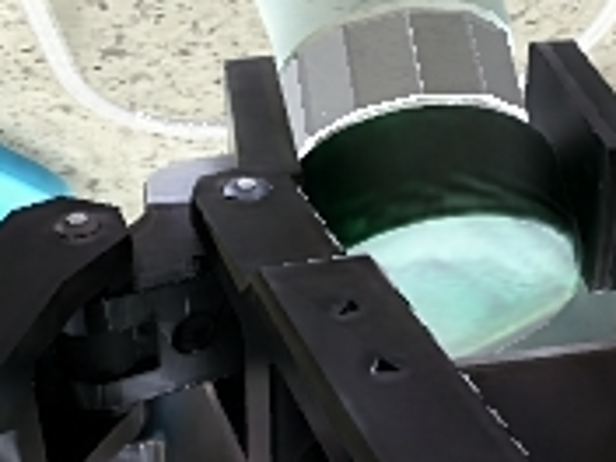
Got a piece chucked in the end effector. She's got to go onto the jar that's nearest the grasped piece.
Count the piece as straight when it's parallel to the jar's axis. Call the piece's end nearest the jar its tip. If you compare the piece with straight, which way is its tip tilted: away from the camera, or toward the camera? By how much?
Away from the camera, 12.3 degrees

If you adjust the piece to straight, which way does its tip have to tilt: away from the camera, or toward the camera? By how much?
Toward the camera, 12.3 degrees

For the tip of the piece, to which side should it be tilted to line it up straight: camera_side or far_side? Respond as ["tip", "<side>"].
["tip", "camera_side"]

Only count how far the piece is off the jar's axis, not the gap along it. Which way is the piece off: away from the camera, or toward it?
toward
